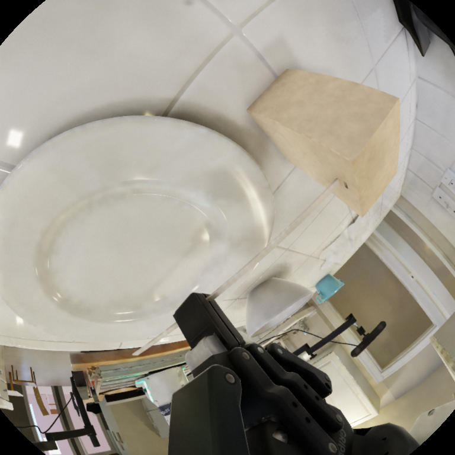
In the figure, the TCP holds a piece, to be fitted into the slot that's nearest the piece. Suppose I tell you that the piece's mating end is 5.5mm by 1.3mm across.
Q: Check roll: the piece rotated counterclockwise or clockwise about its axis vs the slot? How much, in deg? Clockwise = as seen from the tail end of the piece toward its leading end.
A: Hard to tell from this view: probably between 9° clockwise and 33° counterclockwise. A closer look or another angle would help.
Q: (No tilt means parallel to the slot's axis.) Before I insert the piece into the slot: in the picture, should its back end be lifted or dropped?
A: Dropped
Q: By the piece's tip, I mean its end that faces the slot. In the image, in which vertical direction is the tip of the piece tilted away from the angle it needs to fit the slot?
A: Down
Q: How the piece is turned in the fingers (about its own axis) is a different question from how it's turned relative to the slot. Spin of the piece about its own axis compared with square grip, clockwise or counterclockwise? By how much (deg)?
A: Can't tell exactly from this view: probably between 3° clockwise and 39° counterclockwise. I'd look again from closer, or from another side.
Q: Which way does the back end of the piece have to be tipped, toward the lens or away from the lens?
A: Away from the lens
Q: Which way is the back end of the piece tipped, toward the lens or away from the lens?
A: Toward the lens
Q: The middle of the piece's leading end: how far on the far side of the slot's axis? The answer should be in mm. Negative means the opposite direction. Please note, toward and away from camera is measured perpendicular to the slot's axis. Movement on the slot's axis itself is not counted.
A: 2
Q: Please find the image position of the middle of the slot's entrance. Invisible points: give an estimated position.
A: (345, 185)
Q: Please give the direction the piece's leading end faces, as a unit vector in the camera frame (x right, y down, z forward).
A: [0.70, -0.68, -0.21]
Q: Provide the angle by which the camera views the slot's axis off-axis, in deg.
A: 74
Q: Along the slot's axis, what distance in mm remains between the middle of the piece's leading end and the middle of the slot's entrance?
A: 1 mm
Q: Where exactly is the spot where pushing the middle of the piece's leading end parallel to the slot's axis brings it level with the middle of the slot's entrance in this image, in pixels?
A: (339, 180)
